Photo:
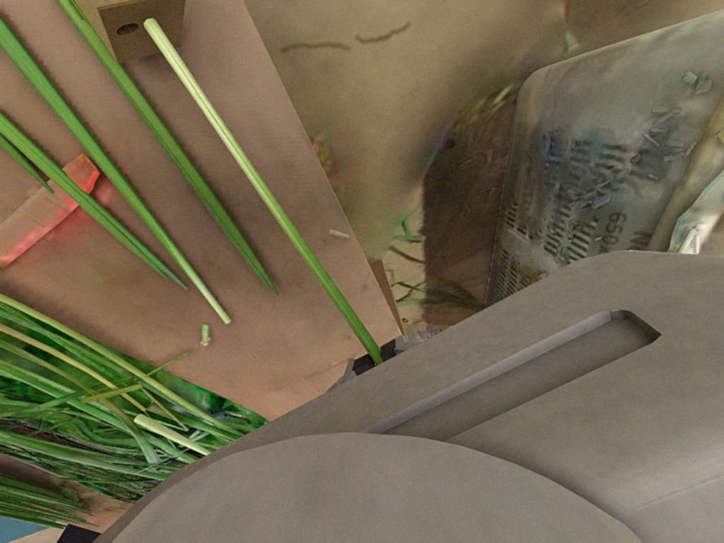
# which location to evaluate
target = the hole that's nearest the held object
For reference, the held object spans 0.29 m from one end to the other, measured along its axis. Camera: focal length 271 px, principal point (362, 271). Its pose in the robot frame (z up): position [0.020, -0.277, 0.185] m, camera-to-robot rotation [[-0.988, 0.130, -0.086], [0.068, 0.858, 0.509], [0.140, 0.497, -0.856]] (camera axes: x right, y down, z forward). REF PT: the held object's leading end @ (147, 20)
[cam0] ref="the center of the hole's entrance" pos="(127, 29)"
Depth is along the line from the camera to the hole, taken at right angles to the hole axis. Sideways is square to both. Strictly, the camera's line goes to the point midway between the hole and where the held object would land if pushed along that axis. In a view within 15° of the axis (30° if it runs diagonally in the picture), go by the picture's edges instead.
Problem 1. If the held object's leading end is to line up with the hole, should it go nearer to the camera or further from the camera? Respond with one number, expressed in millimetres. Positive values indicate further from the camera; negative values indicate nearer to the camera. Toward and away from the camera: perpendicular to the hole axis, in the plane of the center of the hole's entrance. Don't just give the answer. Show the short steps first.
Leading end at (147, 20), hole at (127, 29)
Gap along the axis ≈ 2.8 mm
Pushed straight in, it lands at (141, 10)
Its miss has a component of 14.2 px nearer to the camera
Scale that way ≈ 1.36 px/mm
Offset = 14.2 / 1.36 = 10.4 mm
=> 10.4
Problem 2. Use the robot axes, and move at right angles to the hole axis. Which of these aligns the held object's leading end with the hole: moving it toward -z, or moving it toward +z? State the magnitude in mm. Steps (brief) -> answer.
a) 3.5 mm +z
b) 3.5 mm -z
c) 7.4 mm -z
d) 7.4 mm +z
Move to the right ≈ -7.9 mm, along [-0.90, -0.28, -0.33]
Move further from the camera ≈ 10.5 mm, along [0.31, 0.10, -0.95]
z: -7.9 × -0.33 + 10.5 × -0.95 = -7.4 mm
=> c
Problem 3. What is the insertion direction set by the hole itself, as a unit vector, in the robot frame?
[0.29, -0.96, 0.00]
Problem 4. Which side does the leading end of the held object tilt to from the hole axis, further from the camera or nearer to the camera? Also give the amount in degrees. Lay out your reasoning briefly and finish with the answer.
If it were straight, the held object would be seen about 72° from end-on
It's seen about 58° from end-on
Its back end leans 72 - 58 = 14° nearer to the camera, so its leading end points further from the camera
=> 14° further
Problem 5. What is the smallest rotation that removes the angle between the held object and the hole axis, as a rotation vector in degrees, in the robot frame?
[-11, -3, -8]
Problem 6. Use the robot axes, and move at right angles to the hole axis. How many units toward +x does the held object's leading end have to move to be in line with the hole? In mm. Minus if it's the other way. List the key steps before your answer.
Move to the right ≈ -7.9 mm, along [-0.90, -0.28, -0.33]
Move further from the camera ≈ 10.5 mm, along [0.31, 0.10, -0.95]
x: -7.9 × -0.9 + 10.5 × 0.31 = 10.4 mm
=> 10.4
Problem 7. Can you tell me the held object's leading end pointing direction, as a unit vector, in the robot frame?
[0.41, -0.89, -0.20]
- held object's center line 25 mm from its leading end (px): (195, 91)
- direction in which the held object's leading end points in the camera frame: [-0.50, -0.81, -0.31]
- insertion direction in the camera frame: [-0.35, -0.78, -0.51]
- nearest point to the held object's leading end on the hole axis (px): (133, 38)
